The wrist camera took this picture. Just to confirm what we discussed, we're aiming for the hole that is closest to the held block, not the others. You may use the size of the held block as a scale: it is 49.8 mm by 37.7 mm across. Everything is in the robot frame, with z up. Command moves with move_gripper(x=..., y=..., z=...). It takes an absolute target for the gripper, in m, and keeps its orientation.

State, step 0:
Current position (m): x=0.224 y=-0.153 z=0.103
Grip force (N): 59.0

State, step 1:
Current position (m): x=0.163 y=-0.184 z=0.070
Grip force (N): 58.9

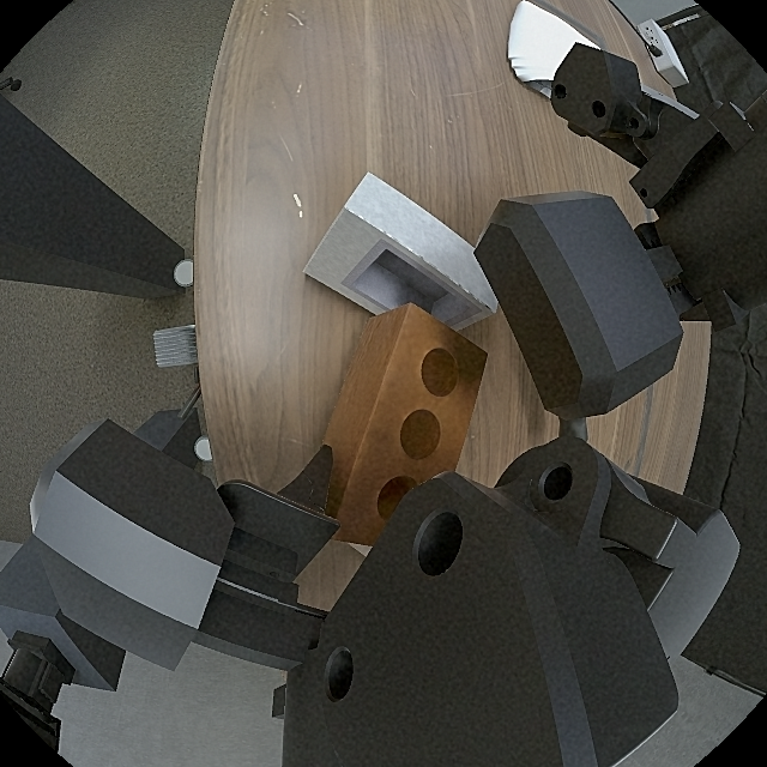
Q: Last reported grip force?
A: 58.9 N
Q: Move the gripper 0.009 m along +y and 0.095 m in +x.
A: move_gripper(x=0.258, y=-0.175, z=0.070)
